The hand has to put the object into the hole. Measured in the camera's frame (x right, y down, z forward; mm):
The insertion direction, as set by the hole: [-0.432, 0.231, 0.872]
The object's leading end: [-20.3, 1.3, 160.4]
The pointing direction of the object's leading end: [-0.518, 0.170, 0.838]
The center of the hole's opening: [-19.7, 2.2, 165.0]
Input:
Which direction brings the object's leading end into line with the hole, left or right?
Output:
Right
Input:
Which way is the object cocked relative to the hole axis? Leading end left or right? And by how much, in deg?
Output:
Left, 6 degrees
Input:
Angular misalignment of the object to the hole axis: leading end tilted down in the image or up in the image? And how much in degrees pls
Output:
Up, 3 degrees
